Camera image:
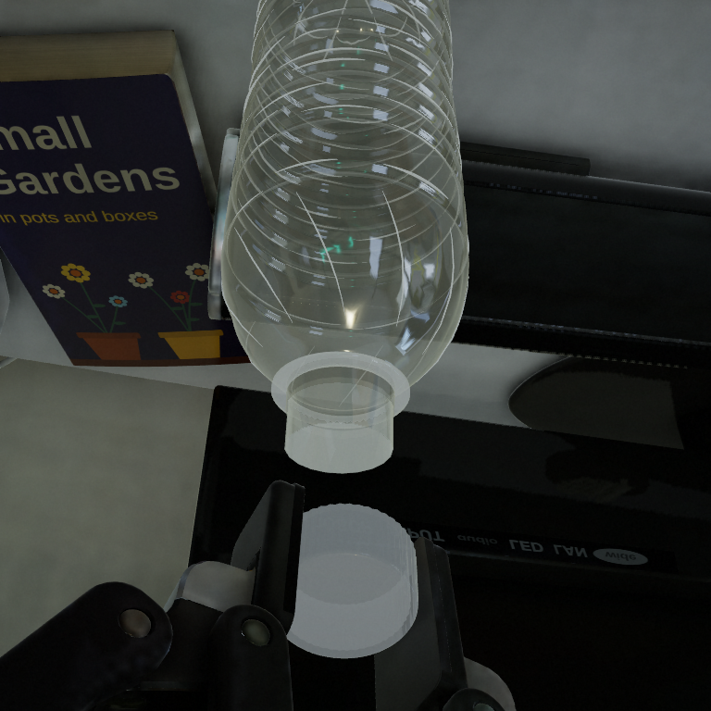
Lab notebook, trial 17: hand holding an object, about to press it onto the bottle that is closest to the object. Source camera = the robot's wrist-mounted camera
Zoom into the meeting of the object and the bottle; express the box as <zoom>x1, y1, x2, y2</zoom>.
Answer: <zoom>180, 370, 500, 690</zoom>
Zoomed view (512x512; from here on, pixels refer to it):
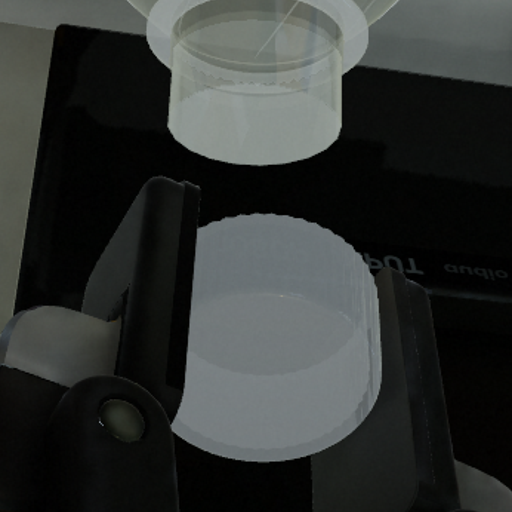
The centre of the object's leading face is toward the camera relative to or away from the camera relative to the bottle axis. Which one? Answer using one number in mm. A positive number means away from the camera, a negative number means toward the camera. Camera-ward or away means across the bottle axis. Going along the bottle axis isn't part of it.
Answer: +1
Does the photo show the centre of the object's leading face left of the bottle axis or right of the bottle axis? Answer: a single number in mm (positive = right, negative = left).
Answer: +2
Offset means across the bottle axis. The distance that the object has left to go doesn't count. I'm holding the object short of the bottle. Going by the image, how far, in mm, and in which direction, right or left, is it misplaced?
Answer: 2 mm, right
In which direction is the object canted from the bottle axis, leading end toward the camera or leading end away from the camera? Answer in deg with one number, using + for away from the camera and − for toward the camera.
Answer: +27
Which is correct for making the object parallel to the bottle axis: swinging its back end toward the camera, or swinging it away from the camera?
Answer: Away
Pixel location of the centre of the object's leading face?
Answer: (263, 302)
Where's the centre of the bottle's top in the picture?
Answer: (254, 127)
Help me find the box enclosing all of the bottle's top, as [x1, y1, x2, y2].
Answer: [167, 83, 341, 165]
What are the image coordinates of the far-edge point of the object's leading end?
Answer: (260, 385)
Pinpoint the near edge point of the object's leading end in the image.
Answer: (266, 212)
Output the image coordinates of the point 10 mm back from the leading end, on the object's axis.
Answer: (262, 360)
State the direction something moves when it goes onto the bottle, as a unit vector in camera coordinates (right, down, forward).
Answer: [0.02, -0.82, 0.57]
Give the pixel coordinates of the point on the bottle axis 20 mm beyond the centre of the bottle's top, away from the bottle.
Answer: (249, 265)
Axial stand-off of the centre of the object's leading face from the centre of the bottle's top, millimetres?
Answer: 25 mm
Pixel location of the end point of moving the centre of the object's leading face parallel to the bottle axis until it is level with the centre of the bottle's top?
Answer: (268, 129)
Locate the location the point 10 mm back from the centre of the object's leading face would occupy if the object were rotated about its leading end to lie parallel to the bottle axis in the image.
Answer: (261, 381)
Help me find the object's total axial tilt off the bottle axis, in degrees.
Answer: 27
